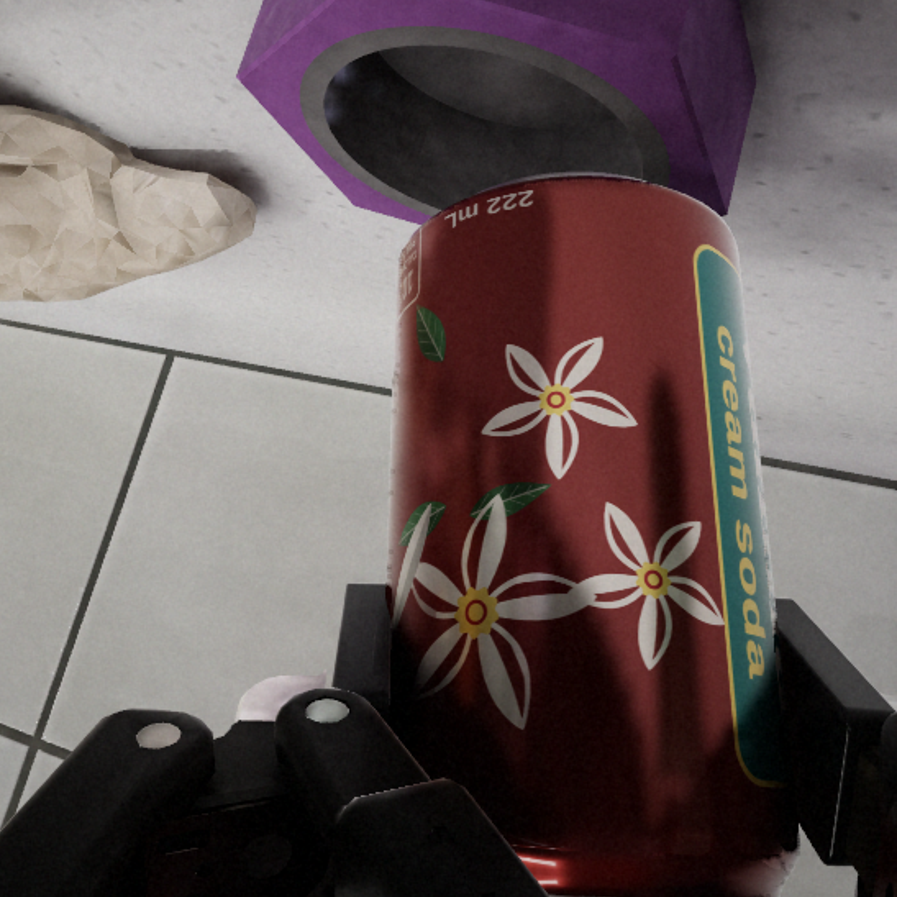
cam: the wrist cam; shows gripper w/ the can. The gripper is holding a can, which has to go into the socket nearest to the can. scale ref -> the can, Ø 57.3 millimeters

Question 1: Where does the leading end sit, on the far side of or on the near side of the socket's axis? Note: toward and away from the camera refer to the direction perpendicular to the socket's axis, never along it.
Near side
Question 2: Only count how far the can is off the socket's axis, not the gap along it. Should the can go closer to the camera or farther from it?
Farther
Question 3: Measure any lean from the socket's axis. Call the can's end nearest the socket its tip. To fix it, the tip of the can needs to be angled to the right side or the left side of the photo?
It needs to be angled to the right side.
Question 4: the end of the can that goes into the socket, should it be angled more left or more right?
right
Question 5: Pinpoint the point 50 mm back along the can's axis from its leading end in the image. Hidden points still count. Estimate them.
(570, 525)
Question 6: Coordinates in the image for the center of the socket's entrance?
(478, 148)
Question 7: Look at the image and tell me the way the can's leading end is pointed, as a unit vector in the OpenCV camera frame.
[0.04, -0.93, 0.36]
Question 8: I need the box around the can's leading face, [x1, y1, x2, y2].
[423, 165, 706, 308]
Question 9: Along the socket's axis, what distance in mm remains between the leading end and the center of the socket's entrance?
16 mm
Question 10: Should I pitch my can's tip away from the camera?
No.
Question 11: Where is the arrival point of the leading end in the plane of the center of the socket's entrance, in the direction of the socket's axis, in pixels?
(582, 165)
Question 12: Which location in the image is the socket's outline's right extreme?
(638, 188)
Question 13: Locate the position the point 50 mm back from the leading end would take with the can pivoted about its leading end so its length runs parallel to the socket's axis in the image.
(489, 521)
